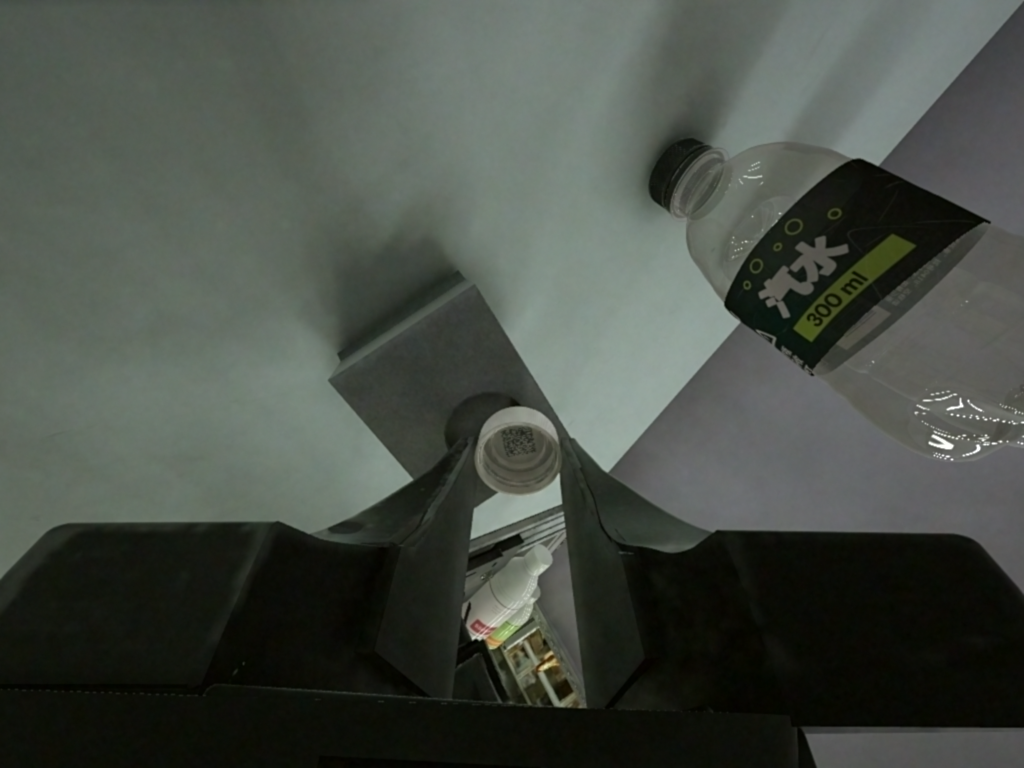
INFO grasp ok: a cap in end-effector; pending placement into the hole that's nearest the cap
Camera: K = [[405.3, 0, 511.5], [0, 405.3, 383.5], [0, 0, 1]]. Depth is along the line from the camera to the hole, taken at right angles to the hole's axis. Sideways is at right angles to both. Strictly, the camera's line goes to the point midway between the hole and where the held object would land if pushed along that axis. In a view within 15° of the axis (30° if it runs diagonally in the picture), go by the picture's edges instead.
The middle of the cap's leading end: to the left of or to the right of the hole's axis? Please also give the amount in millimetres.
right, 9 mm

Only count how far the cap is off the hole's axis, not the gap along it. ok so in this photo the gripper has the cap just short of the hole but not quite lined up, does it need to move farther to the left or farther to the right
farther to the left

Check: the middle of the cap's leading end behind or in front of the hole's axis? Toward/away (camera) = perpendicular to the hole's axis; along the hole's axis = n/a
behind

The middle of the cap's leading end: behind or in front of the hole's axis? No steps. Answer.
behind

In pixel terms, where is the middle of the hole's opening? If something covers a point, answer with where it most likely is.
(487, 432)

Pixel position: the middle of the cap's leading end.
(518, 440)

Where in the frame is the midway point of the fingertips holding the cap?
(517, 436)

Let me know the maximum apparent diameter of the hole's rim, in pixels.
86 px

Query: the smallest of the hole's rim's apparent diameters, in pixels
77 px

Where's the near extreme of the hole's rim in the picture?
(469, 396)

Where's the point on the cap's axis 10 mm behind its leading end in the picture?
(518, 454)

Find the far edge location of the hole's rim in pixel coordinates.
(504, 465)

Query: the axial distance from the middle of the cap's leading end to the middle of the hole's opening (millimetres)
9 mm

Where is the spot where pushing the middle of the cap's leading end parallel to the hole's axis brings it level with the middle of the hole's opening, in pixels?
(513, 430)

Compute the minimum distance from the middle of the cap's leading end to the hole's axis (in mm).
10 mm
